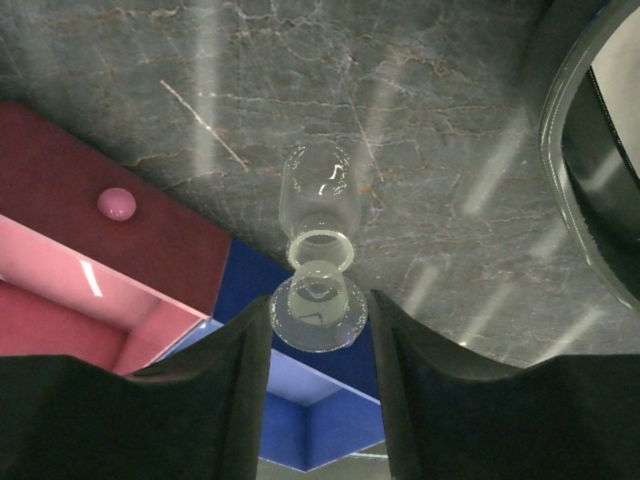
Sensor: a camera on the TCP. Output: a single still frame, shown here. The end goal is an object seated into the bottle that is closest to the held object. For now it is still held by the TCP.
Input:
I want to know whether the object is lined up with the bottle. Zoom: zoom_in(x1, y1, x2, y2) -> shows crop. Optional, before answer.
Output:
zoom_in(250, 200, 430, 380)
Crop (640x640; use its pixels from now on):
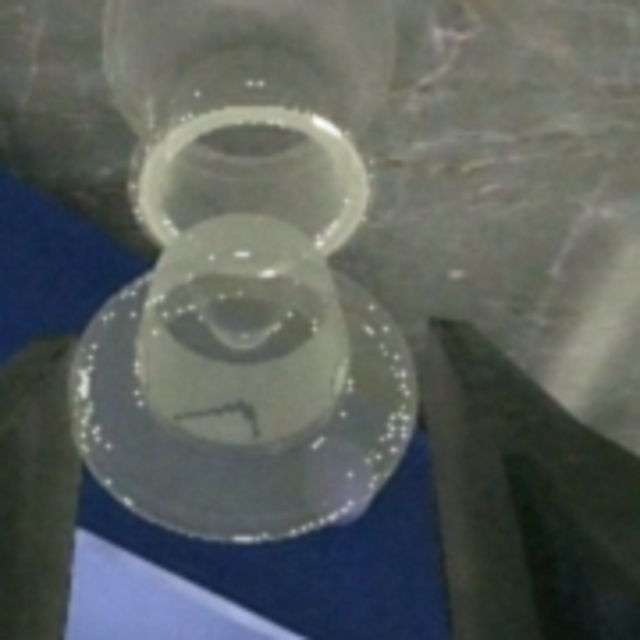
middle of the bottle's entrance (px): (253, 194)
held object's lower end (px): (242, 291)
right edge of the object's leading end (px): (333, 289)
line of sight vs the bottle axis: 43°
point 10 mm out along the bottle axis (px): (254, 246)
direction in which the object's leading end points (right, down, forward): [-0.01, -0.45, 0.89]
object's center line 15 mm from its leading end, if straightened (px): (243, 387)
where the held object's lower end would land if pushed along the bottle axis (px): (240, 178)
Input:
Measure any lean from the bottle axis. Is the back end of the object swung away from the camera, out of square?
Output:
No
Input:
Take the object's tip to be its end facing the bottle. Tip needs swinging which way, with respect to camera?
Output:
Toward the camera.
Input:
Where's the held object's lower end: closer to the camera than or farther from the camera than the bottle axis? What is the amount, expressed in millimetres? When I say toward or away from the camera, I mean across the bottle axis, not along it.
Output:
3.0 mm closer
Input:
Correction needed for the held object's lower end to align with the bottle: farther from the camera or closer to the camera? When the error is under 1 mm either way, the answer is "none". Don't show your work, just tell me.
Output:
farther
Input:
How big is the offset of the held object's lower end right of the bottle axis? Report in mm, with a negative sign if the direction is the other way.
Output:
-1.7
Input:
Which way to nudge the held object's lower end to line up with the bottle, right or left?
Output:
right
